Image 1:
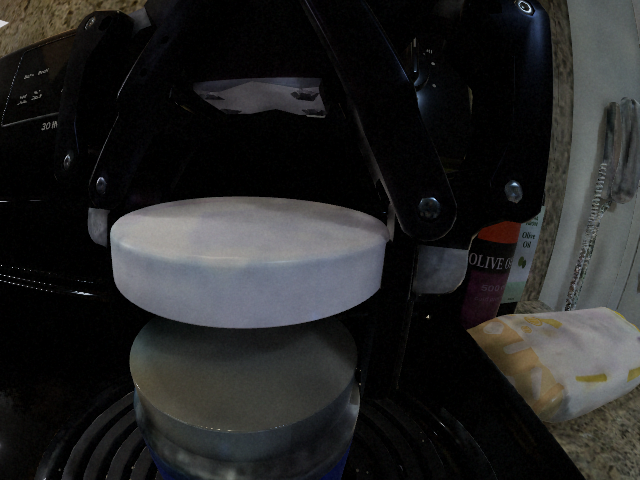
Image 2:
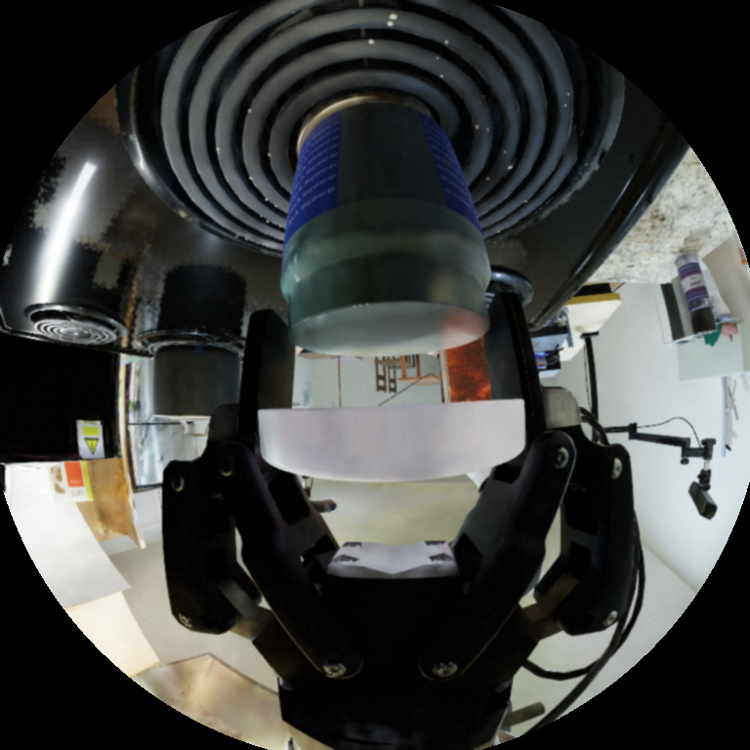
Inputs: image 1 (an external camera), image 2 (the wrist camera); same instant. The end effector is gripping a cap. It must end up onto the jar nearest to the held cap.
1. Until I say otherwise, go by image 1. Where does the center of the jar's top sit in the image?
(242, 340)
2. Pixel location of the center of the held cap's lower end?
(249, 259)
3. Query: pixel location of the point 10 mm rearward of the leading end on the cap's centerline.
(249, 220)
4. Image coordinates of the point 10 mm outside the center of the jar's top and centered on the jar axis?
(240, 307)
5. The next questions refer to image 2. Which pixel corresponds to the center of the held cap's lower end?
(390, 406)
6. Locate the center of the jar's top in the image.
(388, 339)
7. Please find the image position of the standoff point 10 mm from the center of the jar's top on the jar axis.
(390, 373)
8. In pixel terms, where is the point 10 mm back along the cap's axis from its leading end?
(391, 445)
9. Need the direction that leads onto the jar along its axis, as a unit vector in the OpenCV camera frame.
[-0.04, -0.99, 0.11]
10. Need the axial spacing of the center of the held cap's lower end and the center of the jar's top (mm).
19.6
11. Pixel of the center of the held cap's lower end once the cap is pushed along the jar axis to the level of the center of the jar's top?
(386, 332)
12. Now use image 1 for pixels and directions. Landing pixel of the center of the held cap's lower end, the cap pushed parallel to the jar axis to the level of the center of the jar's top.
(251, 325)
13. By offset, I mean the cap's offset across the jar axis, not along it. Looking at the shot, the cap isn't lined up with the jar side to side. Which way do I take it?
Left
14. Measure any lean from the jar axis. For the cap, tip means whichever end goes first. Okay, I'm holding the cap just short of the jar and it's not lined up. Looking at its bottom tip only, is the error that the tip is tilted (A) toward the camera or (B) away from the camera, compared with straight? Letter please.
A
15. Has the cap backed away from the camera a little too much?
Yes
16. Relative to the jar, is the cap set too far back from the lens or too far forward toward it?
Too far back from the lens, 7.0 mm.
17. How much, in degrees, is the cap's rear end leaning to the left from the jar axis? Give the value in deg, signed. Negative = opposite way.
0.4
